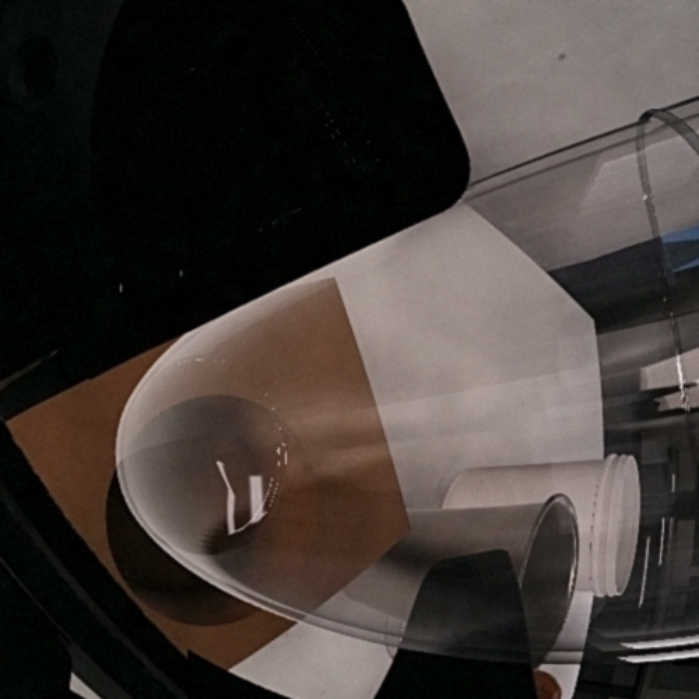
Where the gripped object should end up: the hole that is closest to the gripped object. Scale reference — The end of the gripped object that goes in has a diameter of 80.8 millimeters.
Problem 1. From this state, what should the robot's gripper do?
Swing the gripped object's back end 5.9° toward the bottom of the picture and 8.3° nearer to the camera, pivoting on its leading end. Move the gripped object 0.0182 m toward the bottom of the picture and 0.0139 m further from the camera. Then guide it straight in.
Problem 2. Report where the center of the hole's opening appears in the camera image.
(224, 514)
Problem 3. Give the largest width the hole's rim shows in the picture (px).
233 px
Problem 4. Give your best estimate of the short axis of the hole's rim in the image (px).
209 px
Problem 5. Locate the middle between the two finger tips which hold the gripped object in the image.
(422, 425)
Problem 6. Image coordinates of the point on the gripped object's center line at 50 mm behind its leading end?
(328, 445)
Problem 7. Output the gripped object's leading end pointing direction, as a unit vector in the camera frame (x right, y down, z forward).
[-0.67, 0.21, 0.71]
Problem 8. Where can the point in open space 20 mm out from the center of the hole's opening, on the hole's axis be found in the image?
(256, 523)
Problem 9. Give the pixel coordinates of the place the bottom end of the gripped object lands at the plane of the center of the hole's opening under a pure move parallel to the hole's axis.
(198, 454)
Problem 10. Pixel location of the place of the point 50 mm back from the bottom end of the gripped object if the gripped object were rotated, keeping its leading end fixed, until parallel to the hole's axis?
(304, 461)
